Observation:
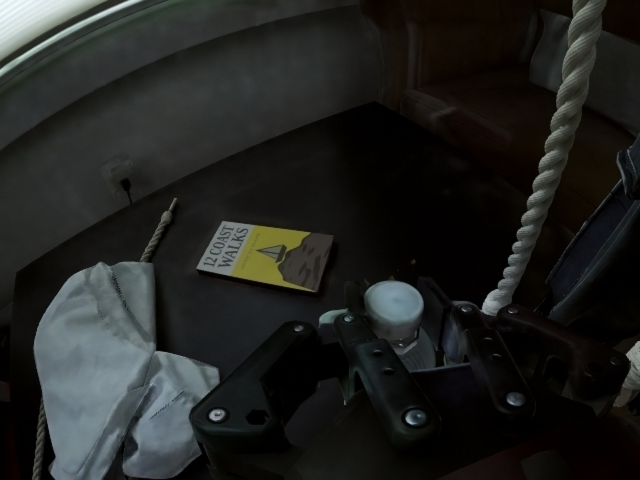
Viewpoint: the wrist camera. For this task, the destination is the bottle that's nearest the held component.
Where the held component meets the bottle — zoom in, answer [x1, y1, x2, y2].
[340, 270, 450, 380]
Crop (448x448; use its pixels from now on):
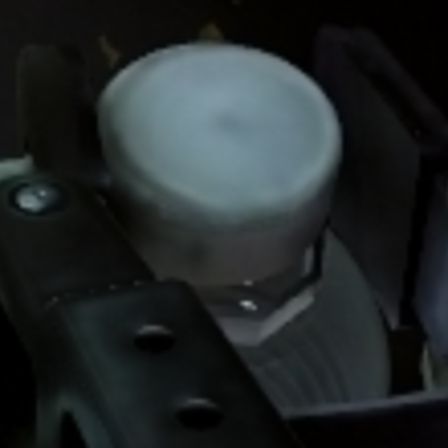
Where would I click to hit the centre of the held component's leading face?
[208, 190]
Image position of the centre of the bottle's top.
[233, 232]
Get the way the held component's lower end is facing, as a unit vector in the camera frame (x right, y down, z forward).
[0.05, 0.80, 0.60]
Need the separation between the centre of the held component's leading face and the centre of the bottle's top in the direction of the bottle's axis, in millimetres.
3.6
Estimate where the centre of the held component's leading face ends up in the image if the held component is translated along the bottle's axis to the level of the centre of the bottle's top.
[206, 203]
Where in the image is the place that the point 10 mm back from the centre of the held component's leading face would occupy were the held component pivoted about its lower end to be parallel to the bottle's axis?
[215, 150]
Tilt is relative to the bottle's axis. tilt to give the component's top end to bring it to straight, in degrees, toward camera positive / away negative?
+13°
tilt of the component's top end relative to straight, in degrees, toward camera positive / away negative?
-13°
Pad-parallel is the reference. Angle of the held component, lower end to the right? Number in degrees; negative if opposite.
+1
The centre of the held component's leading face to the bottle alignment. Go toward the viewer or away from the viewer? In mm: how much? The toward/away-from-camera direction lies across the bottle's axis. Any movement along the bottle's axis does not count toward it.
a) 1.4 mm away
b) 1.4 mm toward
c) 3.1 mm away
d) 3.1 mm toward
d
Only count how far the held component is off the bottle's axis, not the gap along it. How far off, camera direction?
3.1 mm too far from the camera.
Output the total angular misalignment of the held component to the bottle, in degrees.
13
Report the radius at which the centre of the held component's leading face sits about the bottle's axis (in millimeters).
5.1
